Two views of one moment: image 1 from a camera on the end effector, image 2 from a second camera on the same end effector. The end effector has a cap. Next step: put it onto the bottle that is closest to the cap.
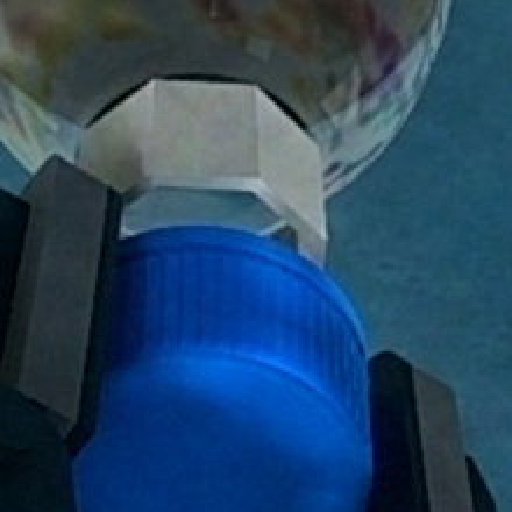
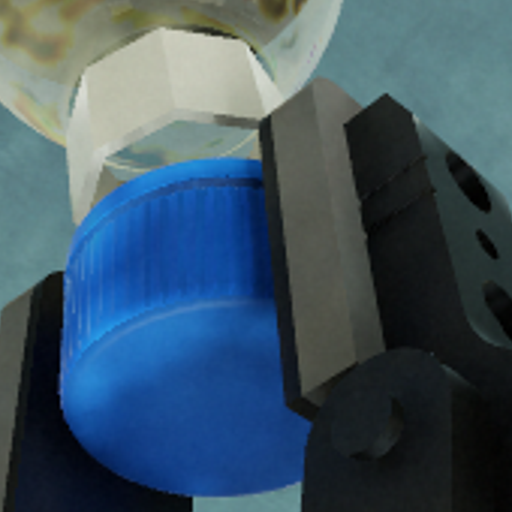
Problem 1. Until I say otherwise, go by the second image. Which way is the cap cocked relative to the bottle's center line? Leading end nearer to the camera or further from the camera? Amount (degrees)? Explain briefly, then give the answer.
If it were straight, the cap would be seen about 46° from end-on
It's seen about 44° from end-on
Its rear end leans 46 - 44 = 2° nearer to the camera, so its leading end points further from the camera
Answer: further, 2°
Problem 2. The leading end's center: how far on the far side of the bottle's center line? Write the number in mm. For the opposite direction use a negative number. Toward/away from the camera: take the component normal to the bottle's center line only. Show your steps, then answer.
The second image: leading end at [220, 273], bottle at [190, 200]
The first image: leading end at [197, 366], bottle at [196, 275]
Let g be the gap along the axis, d the offset away from the second image's camera, and s the offset to the right in the second image
s ≈ 1.5 mm
In the second image it looks 7.8 mm out along the axis: 0.67 g + 0.74 d - 0.01 s = 7.8
In the first image it looks 0.0 mm across the axis (right is positive): -0.94 d + 0.35 s = 0.0
Solving: g = 11.0 mm, d = 0.6 mm
Answer: 0.6
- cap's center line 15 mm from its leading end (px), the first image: [195, 472]
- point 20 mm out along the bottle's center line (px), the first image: [197, 424]
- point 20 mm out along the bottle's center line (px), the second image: [217, 338]
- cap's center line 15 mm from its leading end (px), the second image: [225, 386]
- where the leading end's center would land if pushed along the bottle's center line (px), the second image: [205, 201]
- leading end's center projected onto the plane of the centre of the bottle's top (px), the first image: [196, 287]
